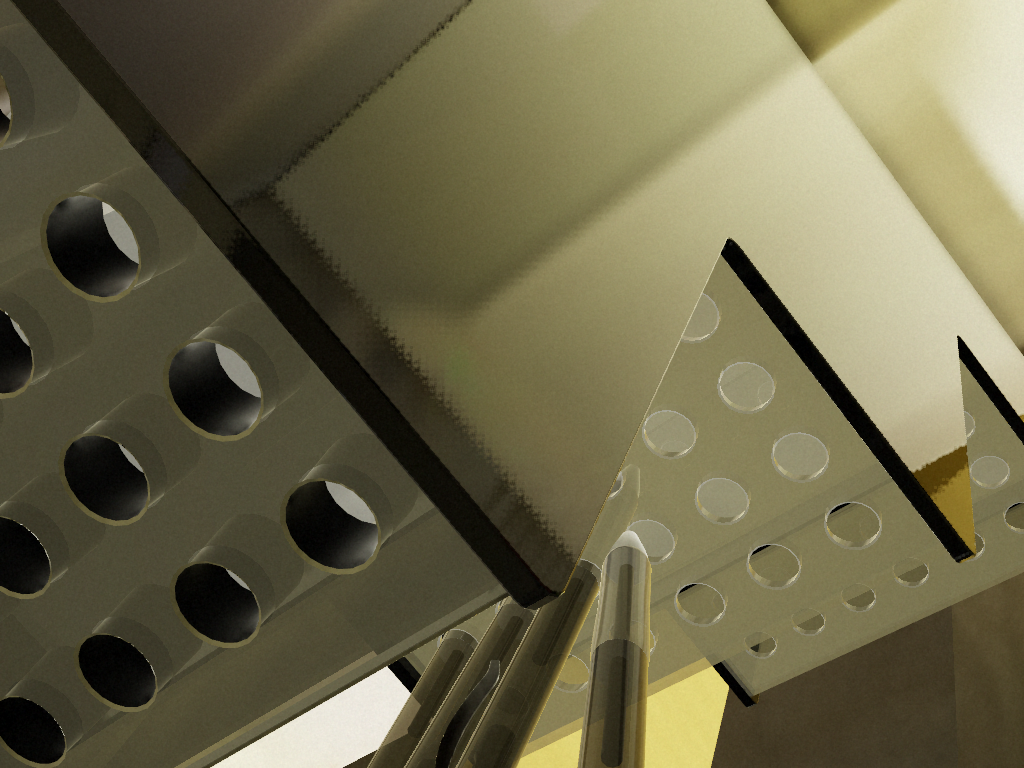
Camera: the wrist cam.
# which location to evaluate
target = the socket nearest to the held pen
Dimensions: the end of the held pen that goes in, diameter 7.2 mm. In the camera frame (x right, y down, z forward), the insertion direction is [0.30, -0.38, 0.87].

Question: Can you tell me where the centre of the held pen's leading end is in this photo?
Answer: (629, 536)
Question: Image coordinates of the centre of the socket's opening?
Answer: (649, 542)
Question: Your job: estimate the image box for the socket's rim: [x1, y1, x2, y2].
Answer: [625, 520, 672, 562]
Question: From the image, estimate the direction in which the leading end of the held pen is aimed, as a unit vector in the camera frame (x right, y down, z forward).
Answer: [0.13, -0.31, 0.94]
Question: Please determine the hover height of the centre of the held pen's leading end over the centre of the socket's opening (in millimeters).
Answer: 2 mm
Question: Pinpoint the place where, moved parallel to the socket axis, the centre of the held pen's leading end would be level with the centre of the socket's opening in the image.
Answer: (631, 531)
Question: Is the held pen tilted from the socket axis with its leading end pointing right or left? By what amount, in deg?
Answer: left, 8 degrees
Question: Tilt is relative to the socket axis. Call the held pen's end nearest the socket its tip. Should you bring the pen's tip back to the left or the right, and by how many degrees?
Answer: The right, 8°
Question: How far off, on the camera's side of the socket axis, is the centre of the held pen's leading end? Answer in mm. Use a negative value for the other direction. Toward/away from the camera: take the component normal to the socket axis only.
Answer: 1
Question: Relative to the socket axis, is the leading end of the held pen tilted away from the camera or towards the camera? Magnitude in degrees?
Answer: away, 9 degrees
